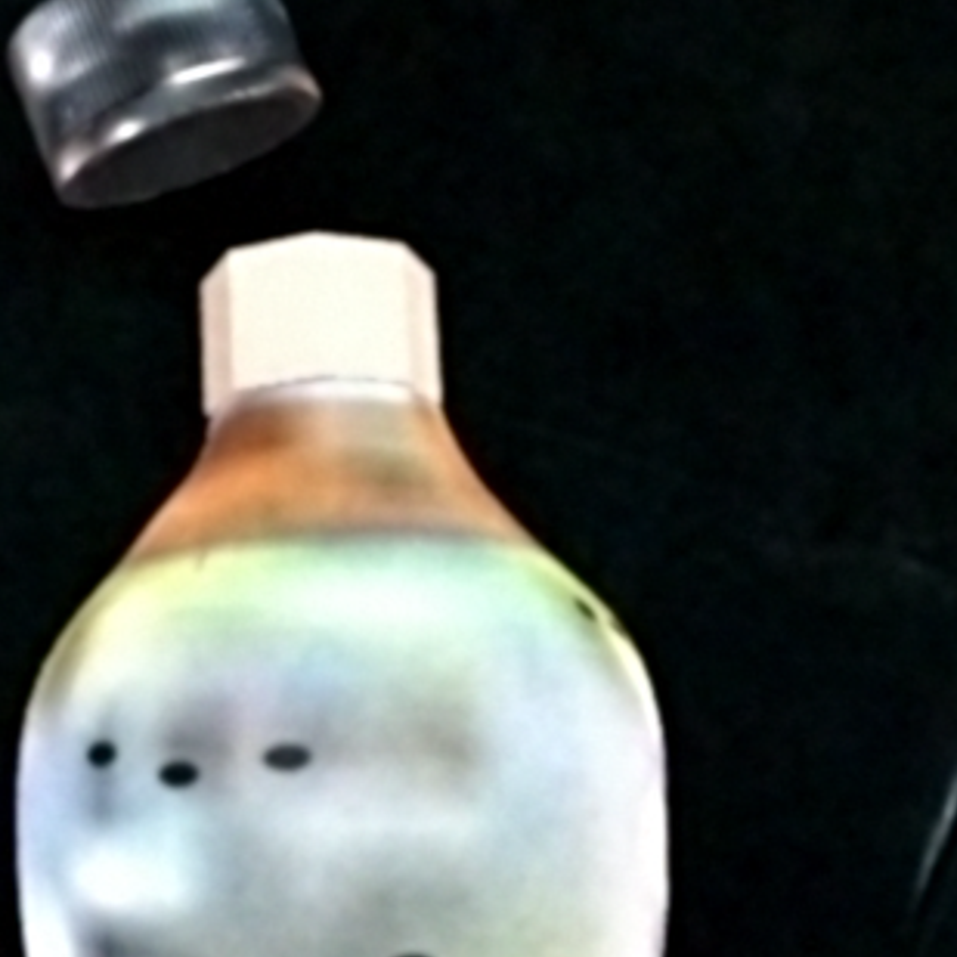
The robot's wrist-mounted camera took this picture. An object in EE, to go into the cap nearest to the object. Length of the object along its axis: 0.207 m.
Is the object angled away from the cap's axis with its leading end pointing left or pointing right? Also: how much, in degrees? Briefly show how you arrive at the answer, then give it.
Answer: Leading end at (316, 276)
50 mm back along its center line: (336, 726)
If it were straight, that would be at (470, 692)
The difference has a component of 135.6 px left
At about 9.09 px/mm, that's 135.6 / 9.09 = 14.9 mm
Its rear end leans asin(14.9 / 50) = 17° that way, so its leading end points right
So: Right, 17 degrees
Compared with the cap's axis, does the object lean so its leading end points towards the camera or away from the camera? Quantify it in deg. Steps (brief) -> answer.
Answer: If it were straight, the object would be seen about 82° from end-on
It's seen about 70° from end-on
Its rear end leans 82 - 70 = 12° towards the camera, so its leading end points away from the camera
So: Away, 12 degrees
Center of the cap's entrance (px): (190, 148)
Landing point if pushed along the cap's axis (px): (256, 123)
